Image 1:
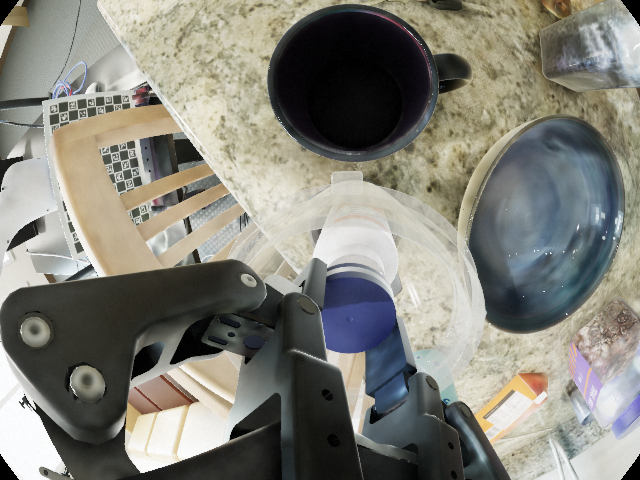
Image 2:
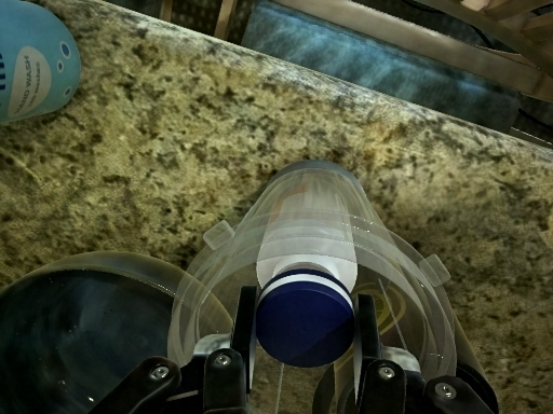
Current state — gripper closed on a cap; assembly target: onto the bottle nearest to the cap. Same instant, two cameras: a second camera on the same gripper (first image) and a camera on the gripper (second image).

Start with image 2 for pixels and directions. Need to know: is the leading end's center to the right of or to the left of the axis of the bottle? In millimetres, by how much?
0.5 mm right
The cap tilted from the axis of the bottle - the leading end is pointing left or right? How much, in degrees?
1° left
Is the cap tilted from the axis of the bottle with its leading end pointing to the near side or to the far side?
near side
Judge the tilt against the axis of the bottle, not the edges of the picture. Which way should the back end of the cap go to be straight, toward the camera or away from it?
Toward the camera, by 5°.
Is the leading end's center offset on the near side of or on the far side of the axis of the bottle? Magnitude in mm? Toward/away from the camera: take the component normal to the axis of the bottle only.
2.2 mm to the near side
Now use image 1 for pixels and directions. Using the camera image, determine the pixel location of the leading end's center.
[349, 302]
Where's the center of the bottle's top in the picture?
[354, 282]
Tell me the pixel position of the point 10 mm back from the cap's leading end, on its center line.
[349, 314]
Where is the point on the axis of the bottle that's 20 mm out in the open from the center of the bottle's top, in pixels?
[353, 305]
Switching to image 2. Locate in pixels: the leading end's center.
[305, 308]
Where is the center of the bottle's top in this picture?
[304, 293]
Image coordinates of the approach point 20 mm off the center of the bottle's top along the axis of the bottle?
[303, 318]
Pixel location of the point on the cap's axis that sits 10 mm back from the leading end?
[304, 324]
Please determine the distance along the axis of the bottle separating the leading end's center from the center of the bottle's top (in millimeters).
16.1
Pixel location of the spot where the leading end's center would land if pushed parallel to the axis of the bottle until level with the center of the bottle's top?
[306, 288]
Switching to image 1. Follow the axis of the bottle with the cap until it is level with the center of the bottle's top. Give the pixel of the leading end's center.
[351, 284]
